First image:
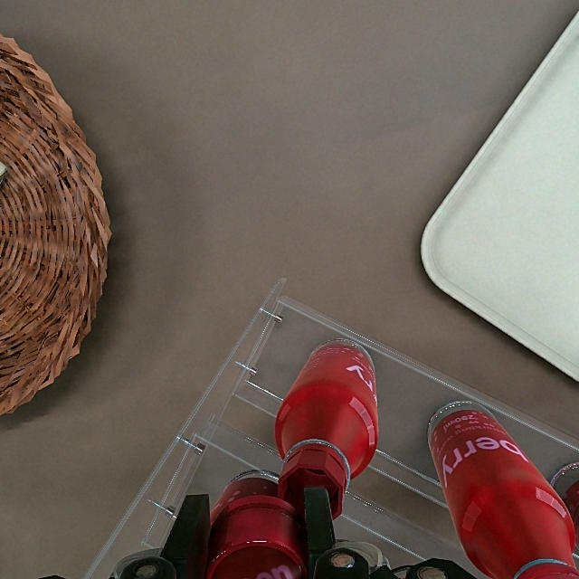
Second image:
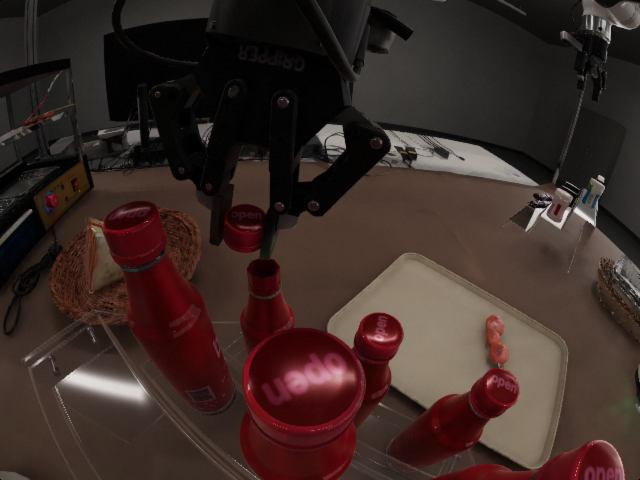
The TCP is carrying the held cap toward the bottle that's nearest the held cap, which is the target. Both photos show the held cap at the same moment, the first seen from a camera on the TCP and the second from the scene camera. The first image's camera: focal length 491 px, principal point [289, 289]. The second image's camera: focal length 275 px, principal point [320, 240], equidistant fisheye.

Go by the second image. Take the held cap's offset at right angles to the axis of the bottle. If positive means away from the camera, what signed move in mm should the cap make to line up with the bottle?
-3.5 mm
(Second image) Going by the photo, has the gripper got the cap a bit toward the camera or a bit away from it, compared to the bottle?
A bit away from the camera, 3.5 mm.
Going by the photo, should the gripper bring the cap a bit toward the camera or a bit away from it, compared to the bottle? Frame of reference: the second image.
A bit toward the camera, 3.5 mm.
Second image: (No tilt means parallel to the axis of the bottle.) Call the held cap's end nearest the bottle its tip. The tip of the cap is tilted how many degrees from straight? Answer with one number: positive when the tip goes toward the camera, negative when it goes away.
-11.8°
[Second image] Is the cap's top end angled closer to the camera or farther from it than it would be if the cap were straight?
It's angled closer to the camera.
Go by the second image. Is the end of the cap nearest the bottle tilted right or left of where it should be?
left
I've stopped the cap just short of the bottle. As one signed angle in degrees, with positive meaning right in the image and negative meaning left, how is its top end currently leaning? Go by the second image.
6.8°
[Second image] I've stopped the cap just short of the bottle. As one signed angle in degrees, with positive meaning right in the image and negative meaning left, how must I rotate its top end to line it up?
-6.8°
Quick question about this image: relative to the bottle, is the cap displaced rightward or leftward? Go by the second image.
It's displaced leftward.
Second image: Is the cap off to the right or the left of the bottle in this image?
The left
